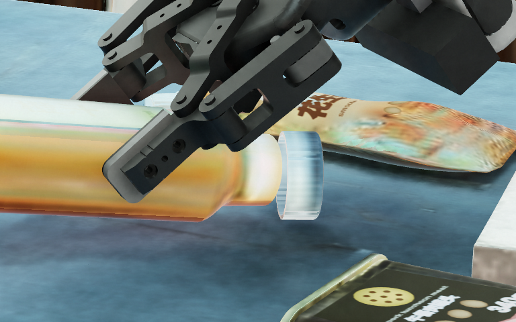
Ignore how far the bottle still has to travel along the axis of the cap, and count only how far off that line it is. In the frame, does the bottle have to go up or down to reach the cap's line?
It has to go down in the frame.
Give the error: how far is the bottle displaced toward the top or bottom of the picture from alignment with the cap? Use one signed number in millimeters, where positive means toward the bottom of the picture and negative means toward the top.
-2.3 mm
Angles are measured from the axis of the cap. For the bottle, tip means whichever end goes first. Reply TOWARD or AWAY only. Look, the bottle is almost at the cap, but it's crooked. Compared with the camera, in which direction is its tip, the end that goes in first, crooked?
AWAY
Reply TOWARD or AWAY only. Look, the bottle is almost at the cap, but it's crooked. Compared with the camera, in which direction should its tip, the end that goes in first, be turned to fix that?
TOWARD
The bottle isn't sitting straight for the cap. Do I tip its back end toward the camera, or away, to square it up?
Away
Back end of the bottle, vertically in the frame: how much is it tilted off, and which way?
3°, up
